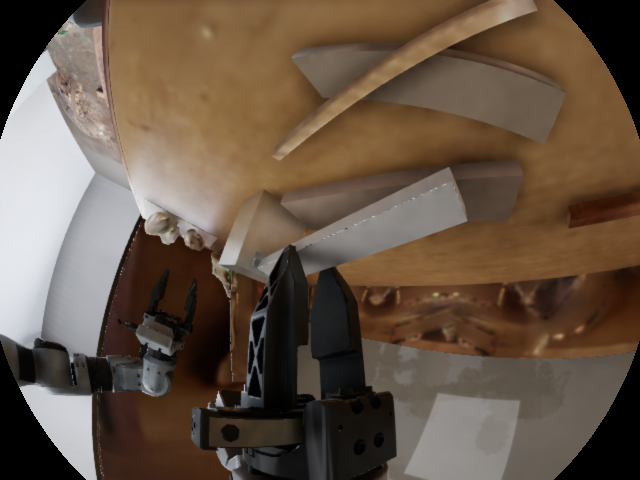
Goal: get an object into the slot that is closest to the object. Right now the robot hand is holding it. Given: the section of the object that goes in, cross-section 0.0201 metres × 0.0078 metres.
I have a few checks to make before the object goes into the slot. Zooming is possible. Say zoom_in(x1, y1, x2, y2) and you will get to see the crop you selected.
zoom_in(230, 200, 360, 330)
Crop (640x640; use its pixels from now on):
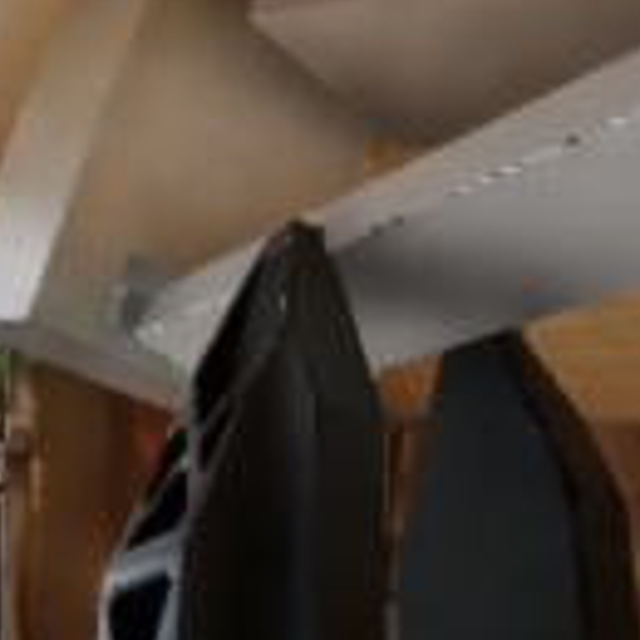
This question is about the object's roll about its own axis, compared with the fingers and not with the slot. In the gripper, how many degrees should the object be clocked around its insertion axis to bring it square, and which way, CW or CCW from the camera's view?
14° CCW
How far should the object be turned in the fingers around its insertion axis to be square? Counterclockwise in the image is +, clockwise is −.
14°
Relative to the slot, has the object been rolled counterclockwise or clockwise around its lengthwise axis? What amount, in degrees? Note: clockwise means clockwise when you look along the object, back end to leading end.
11 deg clockwise
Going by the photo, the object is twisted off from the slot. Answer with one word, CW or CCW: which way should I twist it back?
CCW
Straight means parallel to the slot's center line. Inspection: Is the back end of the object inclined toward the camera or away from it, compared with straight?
The back end is inclined 3° toward the camera.
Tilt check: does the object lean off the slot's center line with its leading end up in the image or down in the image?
down
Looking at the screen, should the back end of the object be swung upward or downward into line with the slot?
downward
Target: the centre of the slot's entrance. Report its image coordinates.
[183, 314]
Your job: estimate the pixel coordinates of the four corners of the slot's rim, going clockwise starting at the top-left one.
[129, 251], [253, 310], [234, 373], [106, 319]
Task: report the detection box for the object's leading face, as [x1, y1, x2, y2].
[132, 291, 265, 409]
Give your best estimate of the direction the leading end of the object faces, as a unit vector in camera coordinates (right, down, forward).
[-0.63, 0.28, 0.72]
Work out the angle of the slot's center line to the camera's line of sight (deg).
30
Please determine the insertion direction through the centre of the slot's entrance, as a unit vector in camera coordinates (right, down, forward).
[-0.68, 0.08, 0.73]
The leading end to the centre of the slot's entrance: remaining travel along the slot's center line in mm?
2 mm
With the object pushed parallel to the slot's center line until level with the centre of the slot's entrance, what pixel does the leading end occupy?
[194, 350]
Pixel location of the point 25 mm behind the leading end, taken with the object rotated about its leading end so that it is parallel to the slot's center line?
[304, 355]
